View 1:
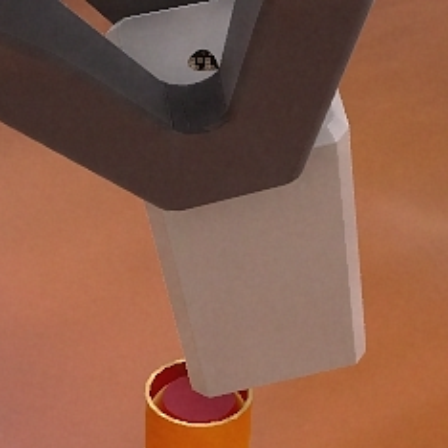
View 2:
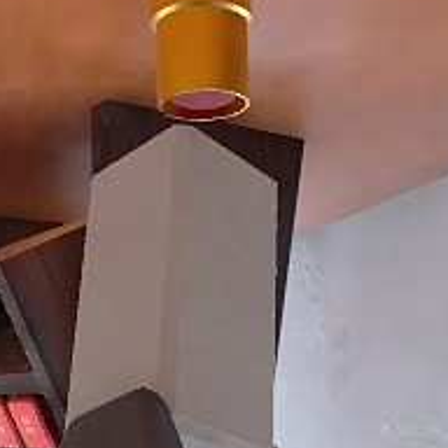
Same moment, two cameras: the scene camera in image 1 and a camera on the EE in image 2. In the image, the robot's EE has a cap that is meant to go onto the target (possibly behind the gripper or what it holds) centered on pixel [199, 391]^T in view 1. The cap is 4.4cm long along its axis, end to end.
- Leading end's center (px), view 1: [264, 308]
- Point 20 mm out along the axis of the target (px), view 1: [203, 258]
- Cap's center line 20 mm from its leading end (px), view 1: [247, 211]
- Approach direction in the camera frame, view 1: [-0.11, 0.76, 0.64]
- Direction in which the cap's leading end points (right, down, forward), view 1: [0.01, 0.49, 0.87]
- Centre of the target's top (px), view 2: [203, 105]
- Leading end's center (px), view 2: [184, 184]
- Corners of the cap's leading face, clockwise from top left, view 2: [85, 181], [182, 119], [284, 187], [185, 237]
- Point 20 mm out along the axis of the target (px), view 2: [207, 245]
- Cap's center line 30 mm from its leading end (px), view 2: [173, 364]
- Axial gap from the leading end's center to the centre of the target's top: 9.0 mm
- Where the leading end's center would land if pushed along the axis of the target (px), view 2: [182, 125]
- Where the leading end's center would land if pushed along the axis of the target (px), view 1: [260, 364]
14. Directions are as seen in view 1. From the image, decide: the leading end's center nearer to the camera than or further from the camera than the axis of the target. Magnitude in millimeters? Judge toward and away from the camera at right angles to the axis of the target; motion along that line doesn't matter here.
Further, 5.8 mm
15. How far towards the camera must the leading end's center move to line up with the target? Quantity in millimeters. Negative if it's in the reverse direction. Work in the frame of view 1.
5.8
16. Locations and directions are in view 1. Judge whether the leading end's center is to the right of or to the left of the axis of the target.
Right
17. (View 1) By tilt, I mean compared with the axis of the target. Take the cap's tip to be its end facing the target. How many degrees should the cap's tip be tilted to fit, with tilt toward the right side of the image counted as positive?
-8°
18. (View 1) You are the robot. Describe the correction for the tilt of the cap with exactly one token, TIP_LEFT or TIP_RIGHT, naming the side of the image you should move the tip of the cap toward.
TIP_LEFT
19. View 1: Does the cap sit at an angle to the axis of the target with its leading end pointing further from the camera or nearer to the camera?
Further
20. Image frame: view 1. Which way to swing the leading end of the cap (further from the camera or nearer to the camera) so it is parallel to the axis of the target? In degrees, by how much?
Nearer, 20°
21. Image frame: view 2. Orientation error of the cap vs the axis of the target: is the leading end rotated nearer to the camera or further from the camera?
Further
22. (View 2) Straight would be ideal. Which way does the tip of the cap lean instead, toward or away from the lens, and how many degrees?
Away from the lens, 21°
